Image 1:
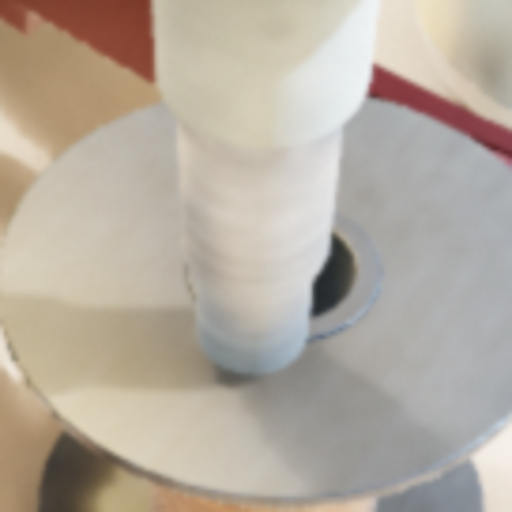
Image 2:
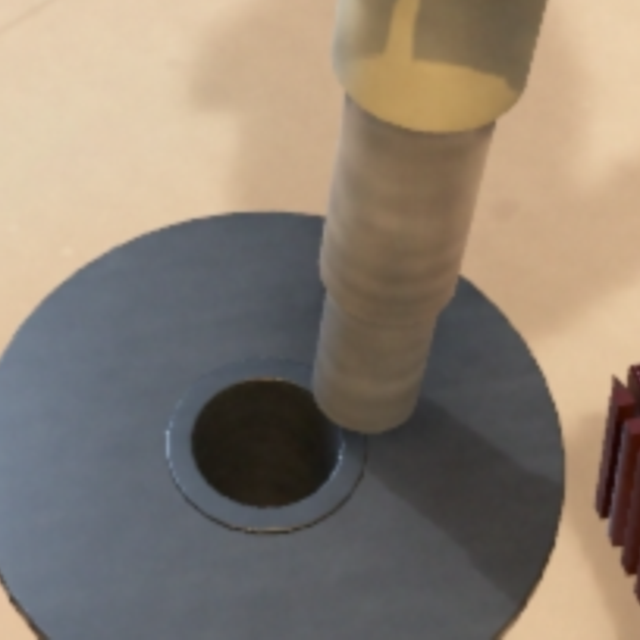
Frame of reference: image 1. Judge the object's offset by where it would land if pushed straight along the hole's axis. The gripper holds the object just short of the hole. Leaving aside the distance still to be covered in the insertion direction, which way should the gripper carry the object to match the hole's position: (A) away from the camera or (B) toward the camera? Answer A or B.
A

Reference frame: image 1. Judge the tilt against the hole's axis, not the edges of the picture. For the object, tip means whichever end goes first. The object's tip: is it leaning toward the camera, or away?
away

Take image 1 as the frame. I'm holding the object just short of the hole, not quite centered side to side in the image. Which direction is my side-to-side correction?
Rightward.

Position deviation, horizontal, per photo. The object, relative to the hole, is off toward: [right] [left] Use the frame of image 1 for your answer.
Left
